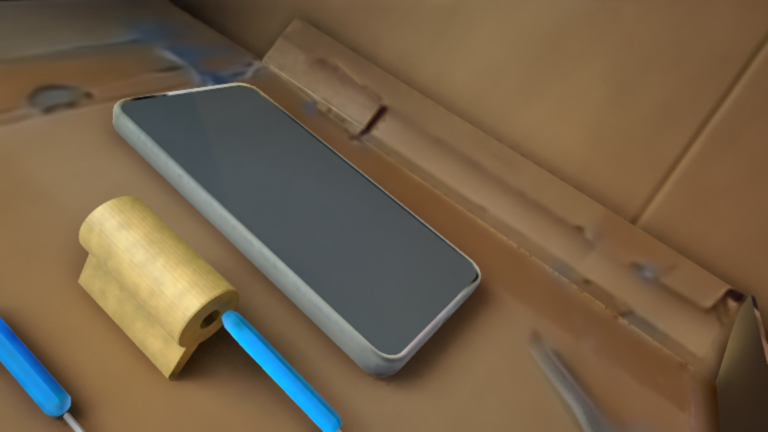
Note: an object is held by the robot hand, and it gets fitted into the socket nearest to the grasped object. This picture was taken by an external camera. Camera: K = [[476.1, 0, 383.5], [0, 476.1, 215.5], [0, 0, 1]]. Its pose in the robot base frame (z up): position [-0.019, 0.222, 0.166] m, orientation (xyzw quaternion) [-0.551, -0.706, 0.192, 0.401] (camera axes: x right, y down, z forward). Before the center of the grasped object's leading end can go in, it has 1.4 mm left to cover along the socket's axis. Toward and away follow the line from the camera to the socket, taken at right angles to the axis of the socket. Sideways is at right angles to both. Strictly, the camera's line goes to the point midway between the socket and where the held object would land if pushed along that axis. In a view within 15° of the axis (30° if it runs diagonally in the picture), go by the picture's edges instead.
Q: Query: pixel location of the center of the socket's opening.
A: [210, 319]
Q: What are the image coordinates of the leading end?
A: [225, 313]
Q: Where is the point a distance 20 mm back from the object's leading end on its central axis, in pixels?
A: [273, 363]
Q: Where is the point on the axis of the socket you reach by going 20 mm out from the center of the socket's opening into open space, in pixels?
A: [259, 367]
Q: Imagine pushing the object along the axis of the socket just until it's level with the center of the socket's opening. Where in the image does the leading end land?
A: [222, 310]
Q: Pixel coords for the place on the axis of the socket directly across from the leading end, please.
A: [213, 322]
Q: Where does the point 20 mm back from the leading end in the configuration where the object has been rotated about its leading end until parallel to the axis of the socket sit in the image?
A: [274, 361]
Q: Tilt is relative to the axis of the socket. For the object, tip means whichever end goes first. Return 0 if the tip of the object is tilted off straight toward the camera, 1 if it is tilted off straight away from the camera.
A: 0
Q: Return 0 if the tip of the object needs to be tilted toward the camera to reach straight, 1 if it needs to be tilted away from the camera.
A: 1
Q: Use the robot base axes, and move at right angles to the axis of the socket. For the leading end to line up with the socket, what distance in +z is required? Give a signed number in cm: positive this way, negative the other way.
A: -0.05
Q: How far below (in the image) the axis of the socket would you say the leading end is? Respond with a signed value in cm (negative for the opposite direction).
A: -0.37
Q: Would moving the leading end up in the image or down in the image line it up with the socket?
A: down
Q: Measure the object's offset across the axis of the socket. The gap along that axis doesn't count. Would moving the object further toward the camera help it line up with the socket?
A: Yes
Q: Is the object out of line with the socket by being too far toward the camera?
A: No
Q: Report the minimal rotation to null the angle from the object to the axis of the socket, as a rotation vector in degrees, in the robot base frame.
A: [4, -2, -1]
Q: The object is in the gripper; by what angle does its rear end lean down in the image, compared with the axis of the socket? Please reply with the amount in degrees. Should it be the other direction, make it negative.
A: 2
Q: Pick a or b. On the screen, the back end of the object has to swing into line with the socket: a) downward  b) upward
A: b
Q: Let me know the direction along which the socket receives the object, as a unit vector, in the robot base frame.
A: [-0.52, -0.85, 0.00]
